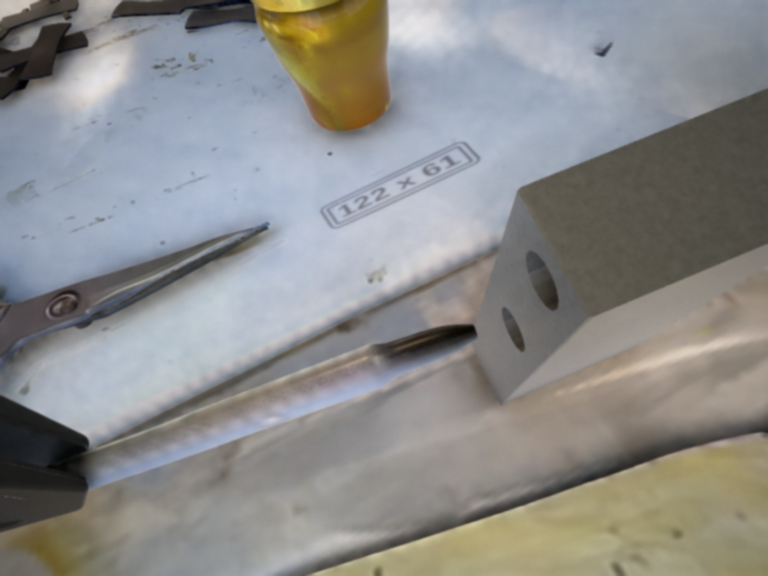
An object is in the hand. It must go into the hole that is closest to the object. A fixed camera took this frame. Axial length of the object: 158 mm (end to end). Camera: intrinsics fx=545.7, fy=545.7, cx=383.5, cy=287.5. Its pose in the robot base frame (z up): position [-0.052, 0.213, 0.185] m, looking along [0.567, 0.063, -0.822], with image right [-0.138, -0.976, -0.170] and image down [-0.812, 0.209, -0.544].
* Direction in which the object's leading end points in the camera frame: [0.94, -0.33, -0.02]
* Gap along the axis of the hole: 8.4 mm
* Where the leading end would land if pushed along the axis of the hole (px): [510, 316]
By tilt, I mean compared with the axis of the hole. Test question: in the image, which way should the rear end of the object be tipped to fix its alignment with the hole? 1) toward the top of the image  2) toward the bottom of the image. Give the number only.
2
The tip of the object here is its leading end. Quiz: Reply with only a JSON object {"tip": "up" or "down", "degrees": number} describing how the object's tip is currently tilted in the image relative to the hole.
{"tip": "down", "degrees": 3}
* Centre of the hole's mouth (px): [512, 329]
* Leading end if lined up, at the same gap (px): [479, 343]
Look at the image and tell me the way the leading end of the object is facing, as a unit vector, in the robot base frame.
[0.13, -0.99, 0.04]
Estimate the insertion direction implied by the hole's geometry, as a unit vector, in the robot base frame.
[0.21, -0.98, 0.00]
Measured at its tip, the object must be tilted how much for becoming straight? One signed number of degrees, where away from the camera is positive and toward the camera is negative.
+4°
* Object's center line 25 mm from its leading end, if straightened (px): [373, 373]
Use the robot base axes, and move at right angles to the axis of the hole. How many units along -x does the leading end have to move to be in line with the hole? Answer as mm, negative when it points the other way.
1.3
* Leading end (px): [476, 331]
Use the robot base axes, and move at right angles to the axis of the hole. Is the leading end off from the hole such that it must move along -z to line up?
Yes
